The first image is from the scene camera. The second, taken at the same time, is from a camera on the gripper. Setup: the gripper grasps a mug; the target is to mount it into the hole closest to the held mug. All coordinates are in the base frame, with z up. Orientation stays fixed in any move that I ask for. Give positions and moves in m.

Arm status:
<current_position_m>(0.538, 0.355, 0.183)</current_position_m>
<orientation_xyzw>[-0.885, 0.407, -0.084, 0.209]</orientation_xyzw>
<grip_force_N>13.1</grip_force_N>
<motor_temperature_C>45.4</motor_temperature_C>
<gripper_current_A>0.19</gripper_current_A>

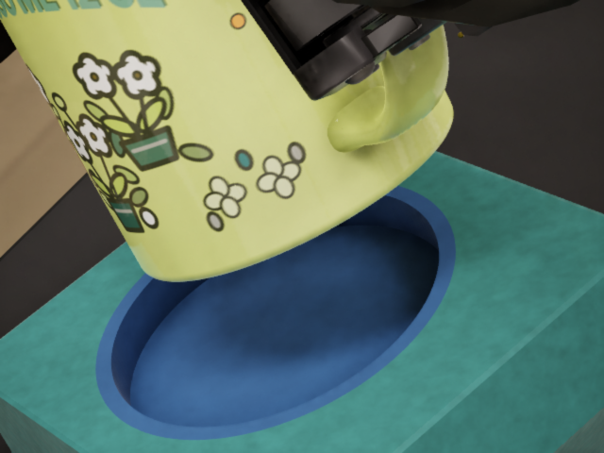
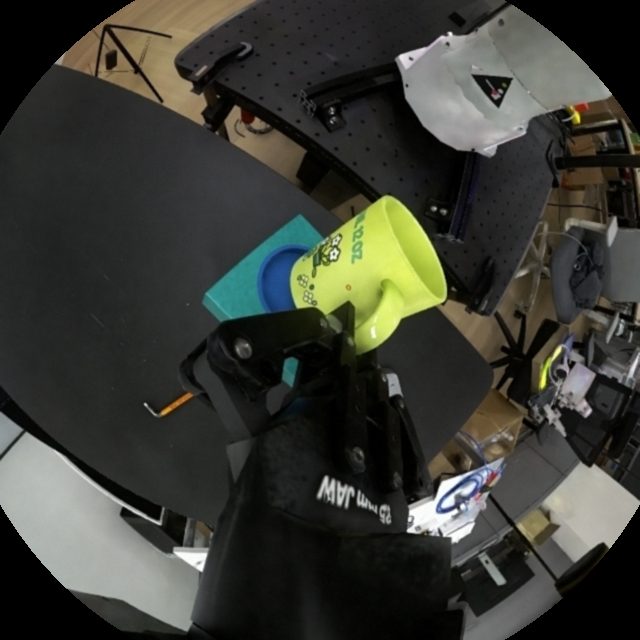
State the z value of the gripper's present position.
0.183 m

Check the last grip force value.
13.1 N

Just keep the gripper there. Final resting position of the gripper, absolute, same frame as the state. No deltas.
(0.538, 0.355, 0.183)
